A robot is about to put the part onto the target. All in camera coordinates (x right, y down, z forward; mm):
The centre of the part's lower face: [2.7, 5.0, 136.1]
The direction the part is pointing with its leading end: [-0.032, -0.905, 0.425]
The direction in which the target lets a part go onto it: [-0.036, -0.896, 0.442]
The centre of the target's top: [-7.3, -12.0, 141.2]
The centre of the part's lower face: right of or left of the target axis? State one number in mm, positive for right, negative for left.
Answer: 9.4

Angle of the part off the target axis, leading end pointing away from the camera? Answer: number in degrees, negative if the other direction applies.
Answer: -1

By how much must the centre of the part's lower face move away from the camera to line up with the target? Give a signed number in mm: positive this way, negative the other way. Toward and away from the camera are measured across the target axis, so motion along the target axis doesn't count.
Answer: -3.0

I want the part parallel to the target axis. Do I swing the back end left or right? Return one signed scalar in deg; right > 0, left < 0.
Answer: 0
